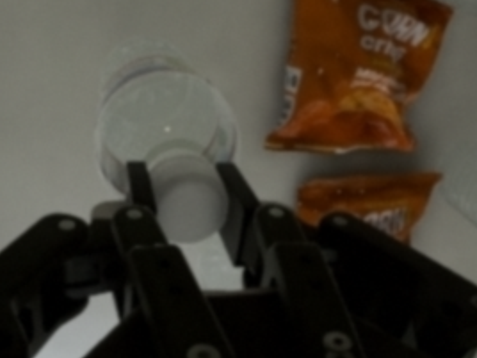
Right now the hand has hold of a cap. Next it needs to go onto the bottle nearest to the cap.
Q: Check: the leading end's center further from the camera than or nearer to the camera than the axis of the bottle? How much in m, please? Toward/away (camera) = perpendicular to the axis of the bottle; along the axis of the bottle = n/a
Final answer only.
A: Further, 0.002 m

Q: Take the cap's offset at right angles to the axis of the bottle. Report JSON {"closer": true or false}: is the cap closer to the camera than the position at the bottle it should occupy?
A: {"closer": false}

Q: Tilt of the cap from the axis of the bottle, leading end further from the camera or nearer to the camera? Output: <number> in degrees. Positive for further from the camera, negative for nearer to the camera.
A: -2

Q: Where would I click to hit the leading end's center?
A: (181, 190)

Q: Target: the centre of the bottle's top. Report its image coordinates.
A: (178, 178)

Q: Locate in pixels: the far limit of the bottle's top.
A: (189, 212)

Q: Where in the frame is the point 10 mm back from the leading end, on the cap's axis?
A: (186, 204)

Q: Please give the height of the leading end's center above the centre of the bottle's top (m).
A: 0.006 m

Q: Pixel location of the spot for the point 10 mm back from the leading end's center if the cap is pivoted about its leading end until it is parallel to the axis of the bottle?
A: (185, 203)

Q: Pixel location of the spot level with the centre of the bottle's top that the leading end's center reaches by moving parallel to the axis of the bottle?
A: (179, 183)
